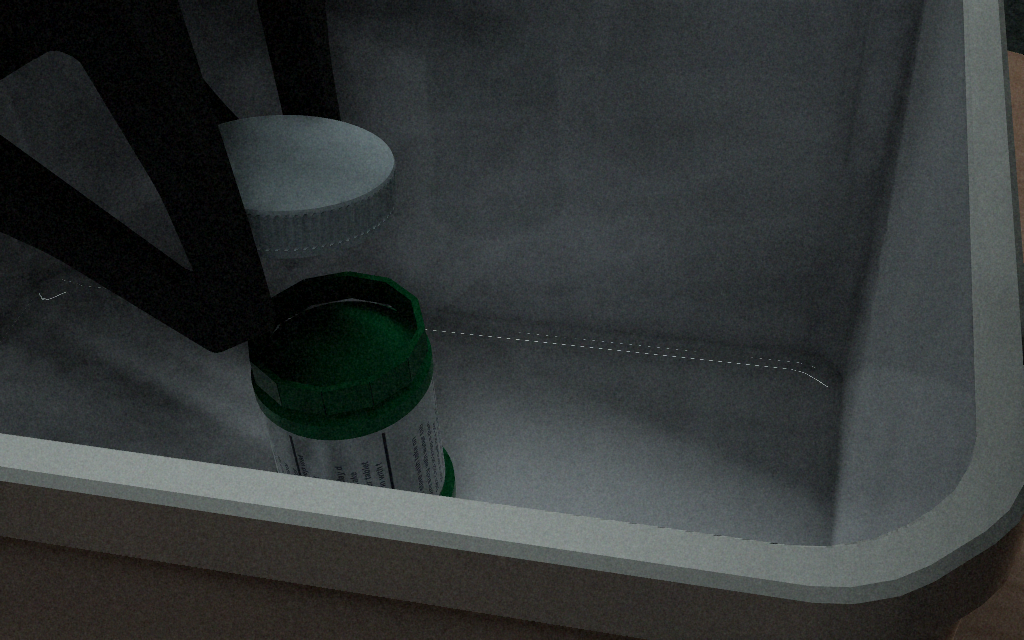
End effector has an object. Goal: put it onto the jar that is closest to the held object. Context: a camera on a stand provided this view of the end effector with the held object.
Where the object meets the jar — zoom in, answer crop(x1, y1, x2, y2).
crop(150, 90, 530, 470)
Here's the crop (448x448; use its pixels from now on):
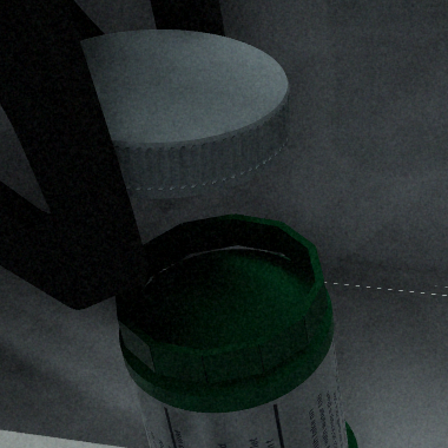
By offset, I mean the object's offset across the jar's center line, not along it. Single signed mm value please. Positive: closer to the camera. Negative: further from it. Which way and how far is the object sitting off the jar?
-6
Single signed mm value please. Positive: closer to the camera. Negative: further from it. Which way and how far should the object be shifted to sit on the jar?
6
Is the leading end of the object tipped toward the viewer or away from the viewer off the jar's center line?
Toward
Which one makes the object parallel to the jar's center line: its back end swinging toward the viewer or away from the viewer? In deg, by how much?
8 degrees toward
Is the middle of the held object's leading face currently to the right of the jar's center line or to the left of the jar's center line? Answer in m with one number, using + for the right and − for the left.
-0.004
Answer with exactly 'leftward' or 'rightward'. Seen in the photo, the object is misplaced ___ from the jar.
leftward
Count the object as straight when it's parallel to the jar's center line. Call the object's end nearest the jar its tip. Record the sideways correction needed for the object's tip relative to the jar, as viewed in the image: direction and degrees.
Right, 8°
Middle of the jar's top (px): x=218, y=281
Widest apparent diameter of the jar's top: 210 px
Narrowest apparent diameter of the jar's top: 136 px
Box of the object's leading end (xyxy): [27, 77, 290, 198]
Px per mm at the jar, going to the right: 6.1
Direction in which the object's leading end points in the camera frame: [-0.05, 0.84, 0.53]
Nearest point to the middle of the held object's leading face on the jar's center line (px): x=193, y=151
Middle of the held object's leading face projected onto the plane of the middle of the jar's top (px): x=187, y=262
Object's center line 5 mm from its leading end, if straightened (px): x=154, y=108
